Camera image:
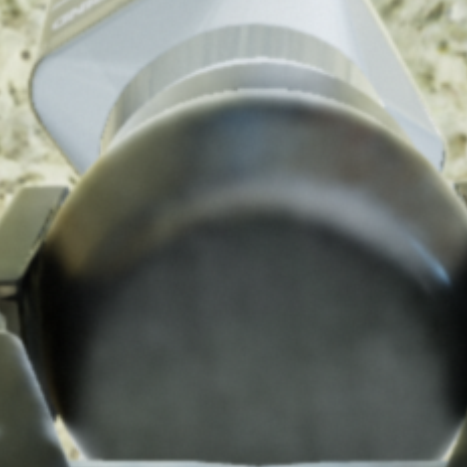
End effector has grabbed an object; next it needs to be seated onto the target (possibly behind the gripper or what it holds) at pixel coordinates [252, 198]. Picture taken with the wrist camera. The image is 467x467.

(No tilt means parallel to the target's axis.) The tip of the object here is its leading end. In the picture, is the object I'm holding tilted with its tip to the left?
No

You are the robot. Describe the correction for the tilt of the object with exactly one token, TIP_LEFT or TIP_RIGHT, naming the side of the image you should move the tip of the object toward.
TIP_LEFT

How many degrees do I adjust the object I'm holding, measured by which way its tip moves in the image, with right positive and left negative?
-3.5°

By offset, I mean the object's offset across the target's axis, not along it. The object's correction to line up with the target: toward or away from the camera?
Toward

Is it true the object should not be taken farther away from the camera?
Yes

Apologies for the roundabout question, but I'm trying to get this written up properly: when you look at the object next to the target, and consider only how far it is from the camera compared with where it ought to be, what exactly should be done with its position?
Move it closer to the camera

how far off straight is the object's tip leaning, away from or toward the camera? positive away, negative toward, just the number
+5.8°

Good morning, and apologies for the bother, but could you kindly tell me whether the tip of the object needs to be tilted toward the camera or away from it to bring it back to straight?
Toward
